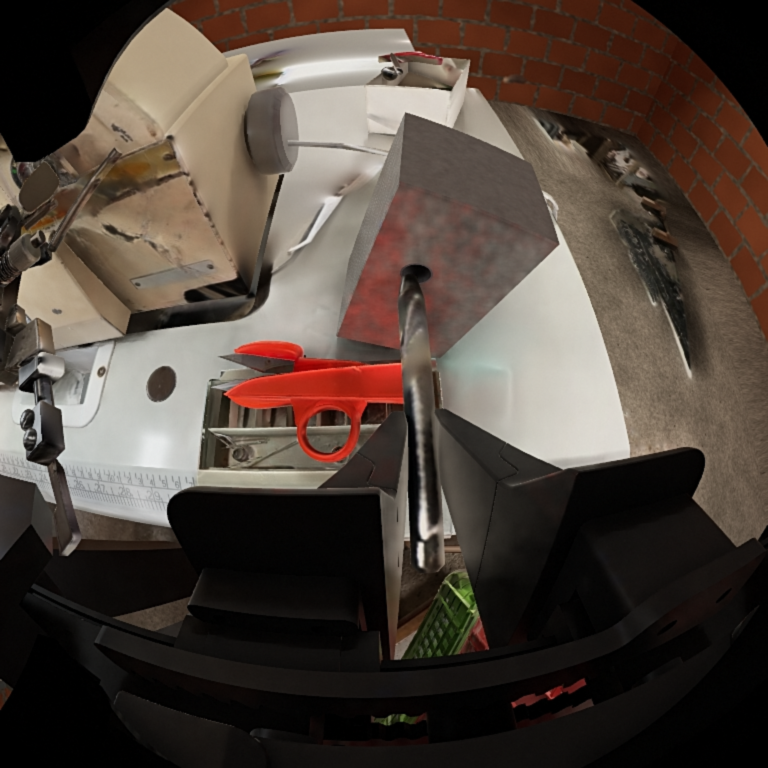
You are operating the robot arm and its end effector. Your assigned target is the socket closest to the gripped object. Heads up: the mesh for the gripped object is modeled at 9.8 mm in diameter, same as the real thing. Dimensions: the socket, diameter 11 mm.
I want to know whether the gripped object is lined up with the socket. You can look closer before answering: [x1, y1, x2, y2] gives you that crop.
[330, 240, 480, 390]
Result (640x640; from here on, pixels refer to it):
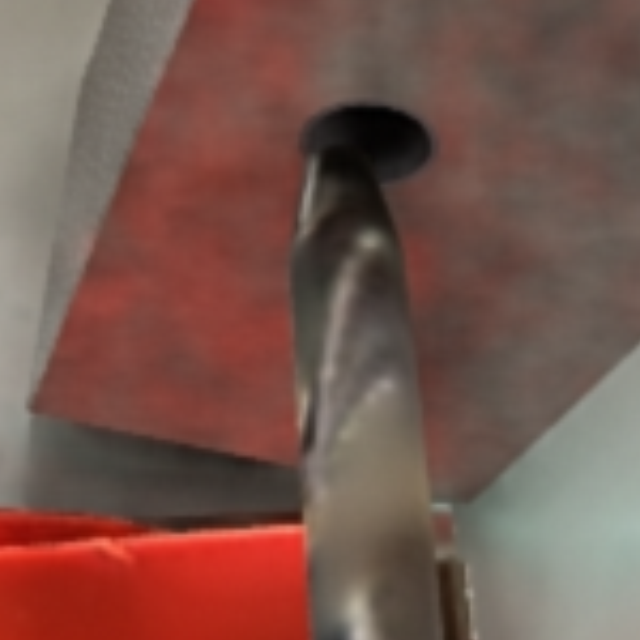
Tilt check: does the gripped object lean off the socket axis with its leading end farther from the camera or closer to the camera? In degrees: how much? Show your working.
If it were straight, the gripped object would be seen about 51° from end-on
It's seen about 52° from end-on
Its tail end leans 52 - 51 = 1° farther from the camera, so its leading end points closer to the camera
Final answer: Closer, 1°
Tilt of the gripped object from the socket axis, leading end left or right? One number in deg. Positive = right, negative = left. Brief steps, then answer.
Leading end at (337, 166)
30 mm back along its center line: (363, 467)
If it were straight, that would be at (322, 464)
The difference has a component of 41.3 px right
At about 12.73 px/mm, that's 41.3 / 12.73 = 3.2 mm
Its tail end leans asin(3.2 / 30) = 6° that way, so its leading end points left
Final answer: -6
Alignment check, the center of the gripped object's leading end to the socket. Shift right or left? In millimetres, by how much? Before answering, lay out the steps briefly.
Leading end at (337, 166), socket at (369, 145)
Gap along the axis ≈ 2.3 mm
Pushed straight in, it lands at (338, 146)
Its miss has a component of 30.6 px left
Scale that way ≈ 11.24 px/mm
Offset = 30.6 / 11.24 = 2.7 mm
Final answer: Right, 2.7 mm
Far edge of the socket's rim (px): (367, 183)
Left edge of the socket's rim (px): (306, 142)
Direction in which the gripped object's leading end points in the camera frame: [-0.03, -0.93, 0.36]
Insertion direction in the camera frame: [0.08, -0.93, 0.37]
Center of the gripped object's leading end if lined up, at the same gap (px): (368, 165)
